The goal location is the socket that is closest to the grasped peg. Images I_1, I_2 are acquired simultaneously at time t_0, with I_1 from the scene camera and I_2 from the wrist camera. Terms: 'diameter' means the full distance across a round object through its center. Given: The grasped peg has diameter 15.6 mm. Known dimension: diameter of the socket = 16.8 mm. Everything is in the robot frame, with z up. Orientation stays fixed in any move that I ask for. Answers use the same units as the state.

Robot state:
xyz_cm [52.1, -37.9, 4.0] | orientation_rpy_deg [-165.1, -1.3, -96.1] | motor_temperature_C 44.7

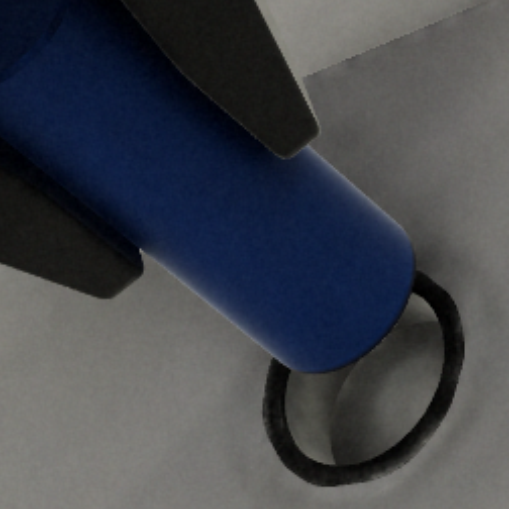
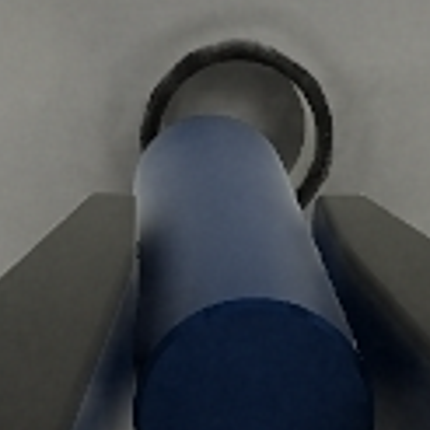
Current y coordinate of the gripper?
-37.9 cm
